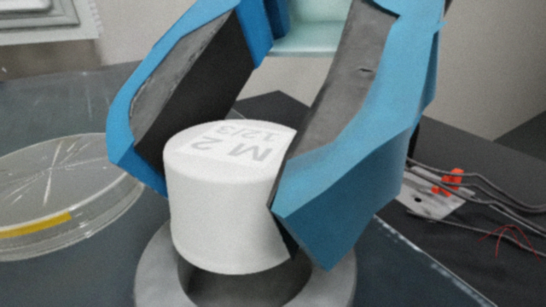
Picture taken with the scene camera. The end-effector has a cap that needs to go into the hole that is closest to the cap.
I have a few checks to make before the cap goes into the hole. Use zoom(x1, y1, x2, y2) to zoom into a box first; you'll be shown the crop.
zoom(170, 57, 420, 307)
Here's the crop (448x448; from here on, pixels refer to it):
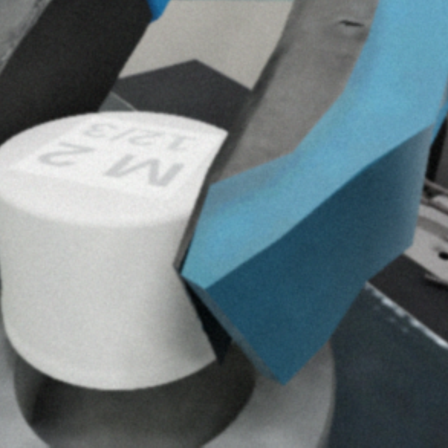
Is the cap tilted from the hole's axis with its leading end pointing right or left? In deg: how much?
left, 5 degrees
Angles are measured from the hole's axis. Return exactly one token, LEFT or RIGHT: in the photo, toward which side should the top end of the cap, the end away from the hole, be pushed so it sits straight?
LEFT
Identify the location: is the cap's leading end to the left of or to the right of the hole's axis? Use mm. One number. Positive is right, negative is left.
-0.6
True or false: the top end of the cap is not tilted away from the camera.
False
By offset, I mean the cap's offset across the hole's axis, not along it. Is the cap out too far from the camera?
Yes
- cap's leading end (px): (128, 293)
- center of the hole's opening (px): (138, 345)
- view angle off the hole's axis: 41 degrees
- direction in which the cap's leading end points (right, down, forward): [-0.03, 0.90, 0.43]
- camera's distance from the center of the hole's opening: 9.7 cm
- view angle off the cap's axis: 51 degrees
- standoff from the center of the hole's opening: 10.1 mm
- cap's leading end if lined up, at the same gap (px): (133, 305)
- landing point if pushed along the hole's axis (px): (133, 332)
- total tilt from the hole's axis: 7 degrees
